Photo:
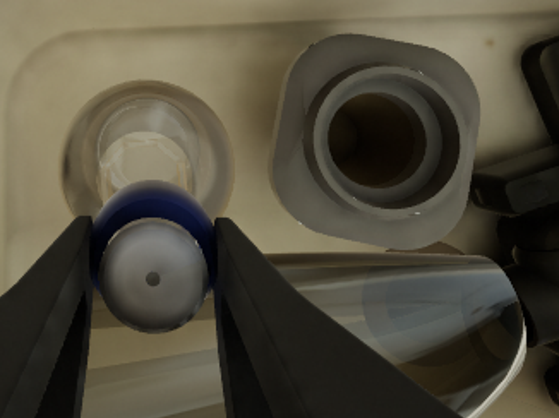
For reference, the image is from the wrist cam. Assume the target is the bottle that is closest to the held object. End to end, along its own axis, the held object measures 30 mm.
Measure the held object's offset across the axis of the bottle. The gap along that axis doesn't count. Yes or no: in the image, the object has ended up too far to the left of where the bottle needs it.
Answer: No
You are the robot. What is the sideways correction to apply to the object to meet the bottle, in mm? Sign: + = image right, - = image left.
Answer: -2.0 mm
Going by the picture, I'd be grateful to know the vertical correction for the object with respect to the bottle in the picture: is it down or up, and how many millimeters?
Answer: Up, 11.6 mm
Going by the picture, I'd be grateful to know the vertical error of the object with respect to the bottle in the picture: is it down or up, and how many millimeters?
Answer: Down, 11.6 mm
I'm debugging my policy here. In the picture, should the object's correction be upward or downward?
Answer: Upward
